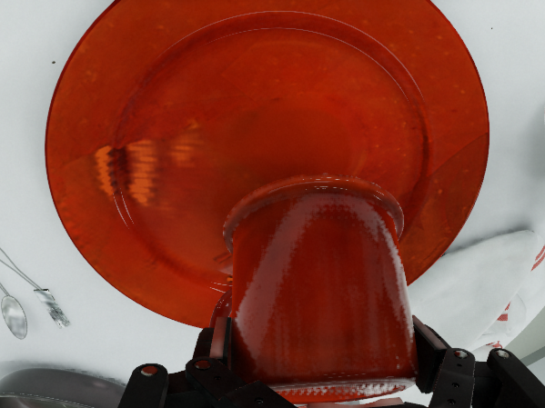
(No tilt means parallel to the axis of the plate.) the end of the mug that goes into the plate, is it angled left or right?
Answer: right

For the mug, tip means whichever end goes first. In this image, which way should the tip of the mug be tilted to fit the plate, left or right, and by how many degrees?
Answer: Left, 8 degrees

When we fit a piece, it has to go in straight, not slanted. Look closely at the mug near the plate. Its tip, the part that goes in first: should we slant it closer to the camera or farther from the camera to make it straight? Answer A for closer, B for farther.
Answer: B

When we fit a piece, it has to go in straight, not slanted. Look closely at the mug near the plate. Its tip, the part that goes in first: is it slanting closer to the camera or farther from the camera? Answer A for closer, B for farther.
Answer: A

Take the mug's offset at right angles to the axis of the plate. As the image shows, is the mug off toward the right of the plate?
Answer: Yes

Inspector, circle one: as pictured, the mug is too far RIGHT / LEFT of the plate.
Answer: Right

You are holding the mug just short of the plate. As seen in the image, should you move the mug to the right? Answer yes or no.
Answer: No

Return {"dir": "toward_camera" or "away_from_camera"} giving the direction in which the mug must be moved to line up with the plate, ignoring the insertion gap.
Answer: {"dir": "toward_camera"}

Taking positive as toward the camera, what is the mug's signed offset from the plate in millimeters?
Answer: -16 mm
